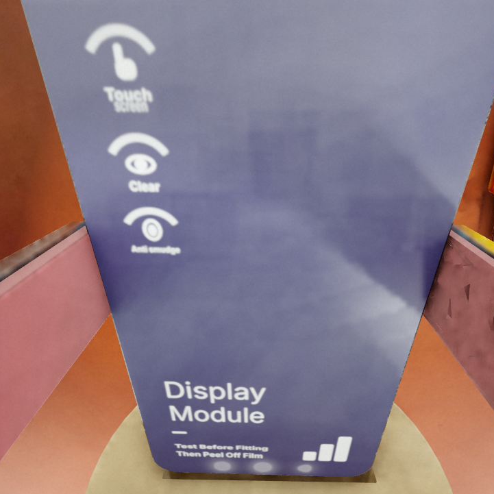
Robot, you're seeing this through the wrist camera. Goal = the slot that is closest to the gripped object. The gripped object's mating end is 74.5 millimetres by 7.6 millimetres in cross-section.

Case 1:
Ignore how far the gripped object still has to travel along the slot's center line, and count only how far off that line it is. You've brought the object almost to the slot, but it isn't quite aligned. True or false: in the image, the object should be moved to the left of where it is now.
False
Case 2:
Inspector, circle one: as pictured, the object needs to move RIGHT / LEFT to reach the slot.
Right
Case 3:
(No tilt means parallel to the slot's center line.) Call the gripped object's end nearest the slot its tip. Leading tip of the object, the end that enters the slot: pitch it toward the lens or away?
Toward the lens
